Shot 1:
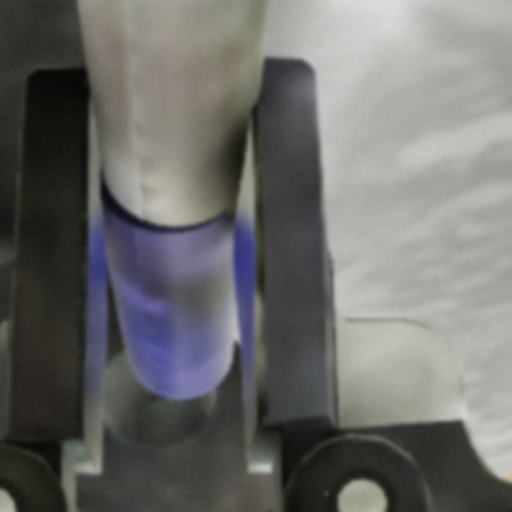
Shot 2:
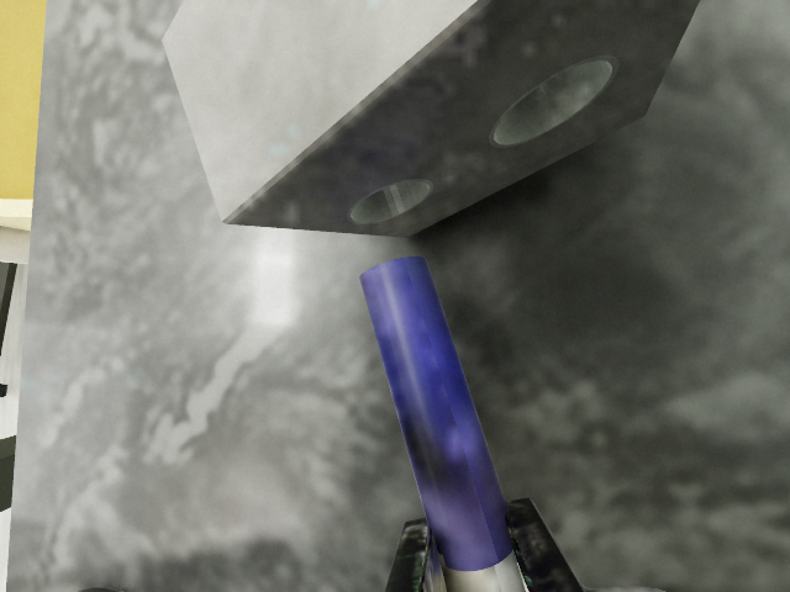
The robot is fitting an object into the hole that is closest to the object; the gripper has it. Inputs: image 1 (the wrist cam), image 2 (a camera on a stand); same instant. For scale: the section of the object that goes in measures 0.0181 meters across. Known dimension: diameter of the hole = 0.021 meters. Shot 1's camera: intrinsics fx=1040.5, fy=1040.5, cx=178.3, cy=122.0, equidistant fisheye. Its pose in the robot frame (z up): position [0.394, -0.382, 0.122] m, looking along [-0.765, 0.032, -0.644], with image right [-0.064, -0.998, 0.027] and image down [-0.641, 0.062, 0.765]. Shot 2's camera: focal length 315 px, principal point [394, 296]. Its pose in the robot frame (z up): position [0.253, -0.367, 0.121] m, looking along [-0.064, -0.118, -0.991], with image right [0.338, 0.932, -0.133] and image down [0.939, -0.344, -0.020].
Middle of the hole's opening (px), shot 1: [156, 393]
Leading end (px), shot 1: [179, 348]
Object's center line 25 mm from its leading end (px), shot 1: [172, 292]
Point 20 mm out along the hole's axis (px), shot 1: [146, 341]
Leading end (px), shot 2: [392, 269]
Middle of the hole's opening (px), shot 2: [390, 203]
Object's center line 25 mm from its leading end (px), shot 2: [424, 365]
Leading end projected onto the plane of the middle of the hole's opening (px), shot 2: [372, 212]
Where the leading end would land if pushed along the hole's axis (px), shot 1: [185, 389]
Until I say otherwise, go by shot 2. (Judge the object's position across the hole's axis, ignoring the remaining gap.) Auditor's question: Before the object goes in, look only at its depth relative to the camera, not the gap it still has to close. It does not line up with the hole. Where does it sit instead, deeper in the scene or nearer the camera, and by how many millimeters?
Deeper in the scene, 0.9 mm
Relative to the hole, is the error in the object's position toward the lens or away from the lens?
Away from the lens
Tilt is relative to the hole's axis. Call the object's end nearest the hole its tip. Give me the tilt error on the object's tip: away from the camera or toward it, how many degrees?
Away from the camera, 9°
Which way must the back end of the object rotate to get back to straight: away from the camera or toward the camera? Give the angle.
Away from the camera, 9°
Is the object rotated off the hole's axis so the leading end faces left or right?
Right
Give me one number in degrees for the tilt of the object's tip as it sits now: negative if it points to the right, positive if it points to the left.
-2°
